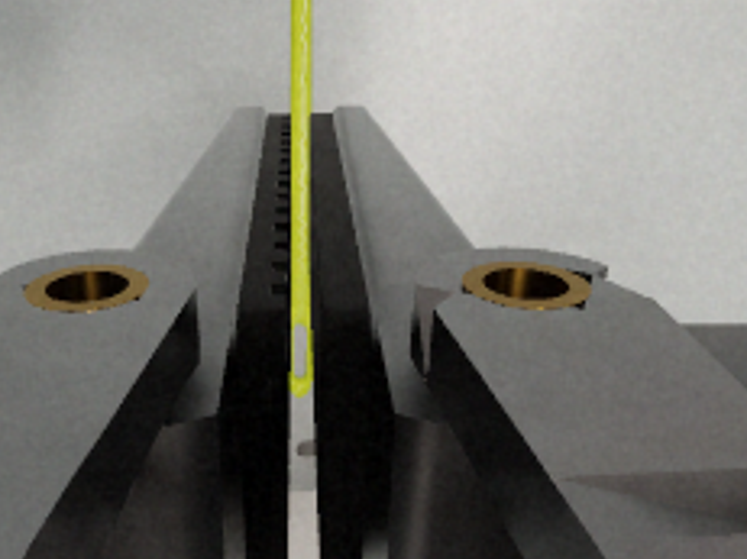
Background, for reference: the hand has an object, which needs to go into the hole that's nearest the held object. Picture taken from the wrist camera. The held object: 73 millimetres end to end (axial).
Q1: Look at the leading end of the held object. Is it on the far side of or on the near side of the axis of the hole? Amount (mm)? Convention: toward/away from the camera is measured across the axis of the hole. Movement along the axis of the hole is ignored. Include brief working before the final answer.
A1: Leading end at [299, 396], hole at [316, 447]
Gap along the axis ≈ 6.6 mm
Pushed straight in, it lands at [303, 434]
Its miss has a component of 14.4 px to the far side
Scale that way ≈ 3.61 px/mm
Offset = 14.4 / 3.61 = 4.0 mm
=> 4.0 mm to the far side
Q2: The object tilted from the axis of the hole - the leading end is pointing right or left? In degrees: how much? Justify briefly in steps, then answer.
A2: Leading end at [299, 396]
50 mm back along its center line: [300, 40]
If it were straight, that would be at [259, 43]
The difference has a component of 41.6 px right
At about 8.14 px/mm, that's 41.6 / 8.14 = 5.1 mm
Its back end leans asin(5.1 / 50) = 6° that way, so its leading end points left
=> 6° left
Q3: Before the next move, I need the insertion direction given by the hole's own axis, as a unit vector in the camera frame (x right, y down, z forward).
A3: [0.11, 0.90, 0.41]
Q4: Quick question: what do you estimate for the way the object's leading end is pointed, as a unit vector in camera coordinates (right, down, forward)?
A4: [0.01, 0.91, 0.42]
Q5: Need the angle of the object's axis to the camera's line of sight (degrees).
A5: 61
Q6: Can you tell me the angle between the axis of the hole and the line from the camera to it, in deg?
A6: 57
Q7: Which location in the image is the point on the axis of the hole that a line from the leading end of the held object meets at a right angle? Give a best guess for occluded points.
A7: [312, 408]
